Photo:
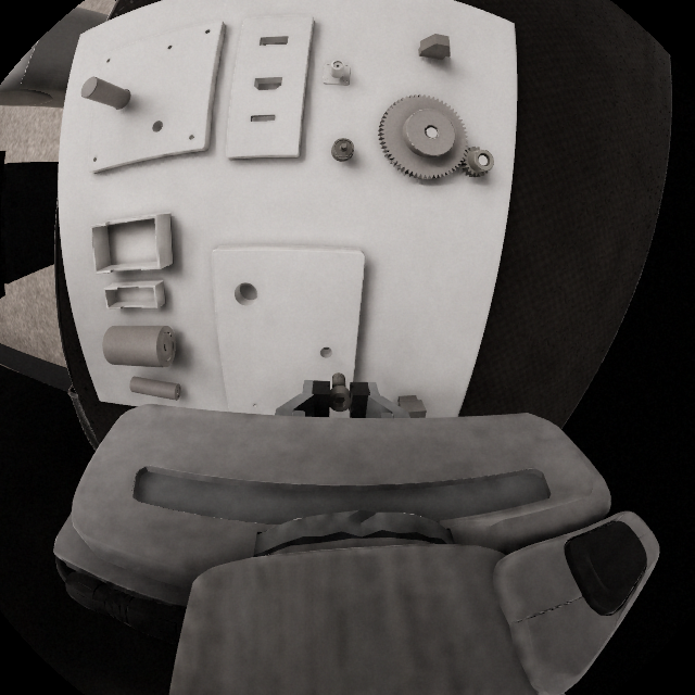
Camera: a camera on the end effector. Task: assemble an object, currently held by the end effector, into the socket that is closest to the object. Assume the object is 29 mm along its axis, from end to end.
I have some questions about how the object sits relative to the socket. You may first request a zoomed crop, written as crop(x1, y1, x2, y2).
crop(290, 290, 400, 400)
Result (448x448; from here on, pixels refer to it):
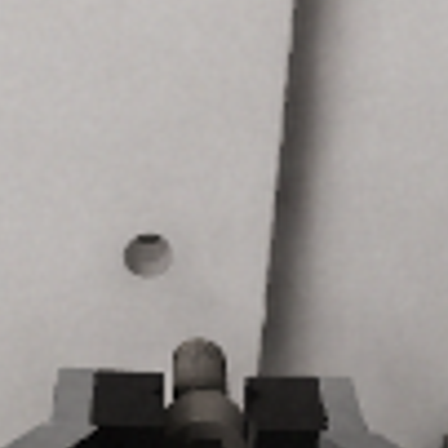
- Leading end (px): (199, 360)
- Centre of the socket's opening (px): (148, 256)
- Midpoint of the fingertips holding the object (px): (201, 410)
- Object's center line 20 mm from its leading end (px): (202, 427)
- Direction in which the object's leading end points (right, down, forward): [-0.05, -0.38, 0.92]
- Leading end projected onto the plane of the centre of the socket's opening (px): (188, 242)
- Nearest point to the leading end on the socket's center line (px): (151, 376)

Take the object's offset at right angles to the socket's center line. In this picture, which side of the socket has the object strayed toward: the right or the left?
It has strayed toward the right.

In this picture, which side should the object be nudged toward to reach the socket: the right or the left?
It should be nudged toward the left.
